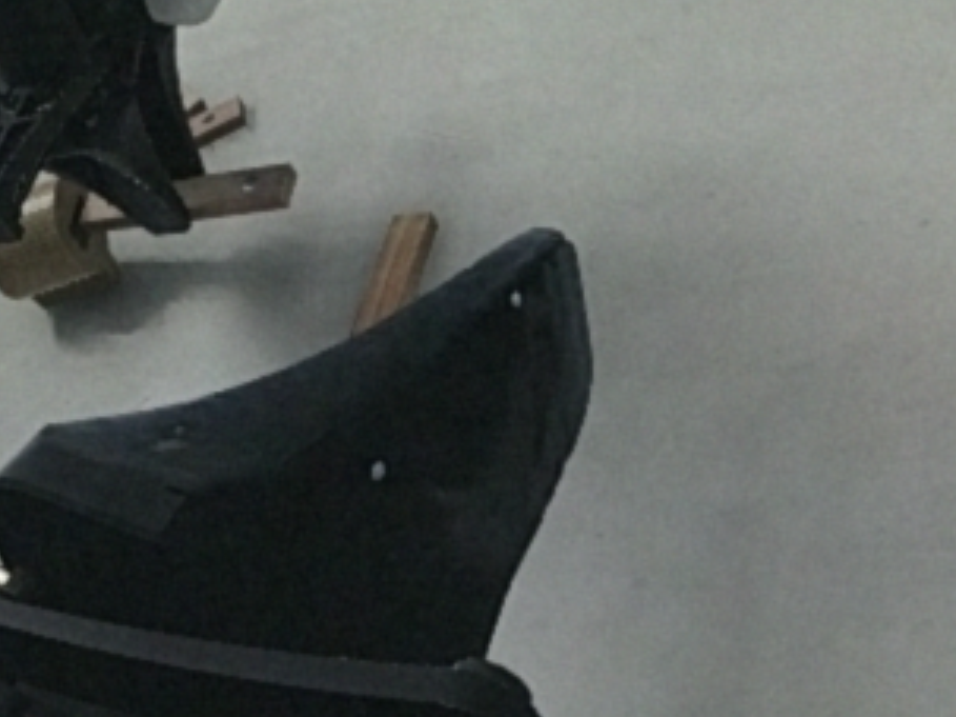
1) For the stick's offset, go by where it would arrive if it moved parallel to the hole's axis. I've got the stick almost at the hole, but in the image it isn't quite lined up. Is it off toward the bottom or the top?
top

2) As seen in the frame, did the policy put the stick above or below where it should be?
Above

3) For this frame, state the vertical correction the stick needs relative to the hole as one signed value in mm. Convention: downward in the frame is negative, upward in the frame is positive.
-3.3 mm

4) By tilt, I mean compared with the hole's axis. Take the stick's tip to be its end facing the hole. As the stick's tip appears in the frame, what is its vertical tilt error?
Tip tilted up

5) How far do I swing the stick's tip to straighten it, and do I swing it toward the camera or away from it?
11.2°, toward the camera

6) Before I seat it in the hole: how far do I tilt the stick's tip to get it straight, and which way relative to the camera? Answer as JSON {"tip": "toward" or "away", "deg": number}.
{"tip": "toward", "deg": 11.2}

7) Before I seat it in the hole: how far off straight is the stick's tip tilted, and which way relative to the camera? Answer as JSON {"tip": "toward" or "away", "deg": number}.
{"tip": "away", "deg": 11.2}
